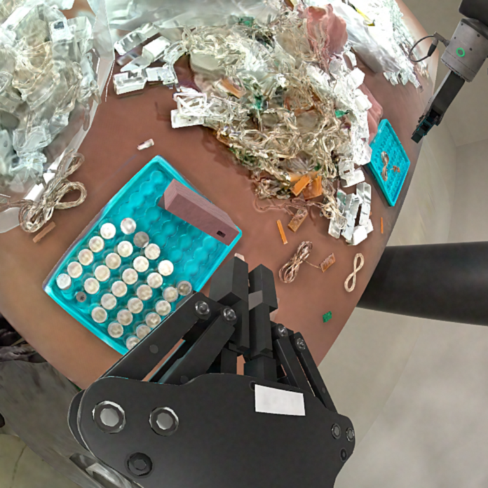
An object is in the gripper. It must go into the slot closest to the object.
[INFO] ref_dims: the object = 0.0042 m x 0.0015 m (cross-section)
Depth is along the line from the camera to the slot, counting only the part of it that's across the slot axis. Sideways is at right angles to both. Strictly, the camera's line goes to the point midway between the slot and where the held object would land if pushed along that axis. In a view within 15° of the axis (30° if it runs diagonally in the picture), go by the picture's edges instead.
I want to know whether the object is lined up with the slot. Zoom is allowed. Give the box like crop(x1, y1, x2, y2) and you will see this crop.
crop(170, 190, 270, 290)
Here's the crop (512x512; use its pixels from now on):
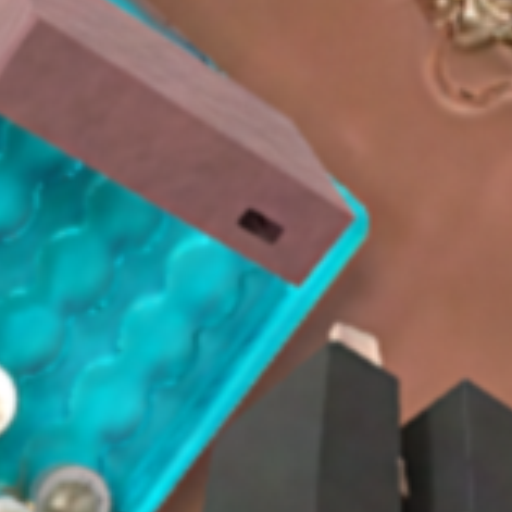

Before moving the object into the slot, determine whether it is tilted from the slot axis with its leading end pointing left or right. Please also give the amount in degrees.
Unclear from this view: probably between 16 degrees left and 20 degrees right. A closer look or another angle would help.

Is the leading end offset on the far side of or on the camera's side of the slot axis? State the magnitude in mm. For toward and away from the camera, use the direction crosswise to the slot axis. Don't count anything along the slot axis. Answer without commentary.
2.7 mm to the far side

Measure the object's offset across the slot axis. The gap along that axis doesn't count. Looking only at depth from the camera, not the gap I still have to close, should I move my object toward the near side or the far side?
Toward the near side.

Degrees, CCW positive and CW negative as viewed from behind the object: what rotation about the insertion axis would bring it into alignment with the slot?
-12°

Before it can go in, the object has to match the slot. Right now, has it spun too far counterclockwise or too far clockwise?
counterclockwise
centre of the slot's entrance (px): (260, 226)
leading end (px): (352, 334)
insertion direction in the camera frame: [-0.32, -0.49, 0.81]
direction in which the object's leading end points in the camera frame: [-0.12, -0.53, 0.84]
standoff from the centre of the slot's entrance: 20.0 mm
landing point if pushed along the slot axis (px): (295, 233)
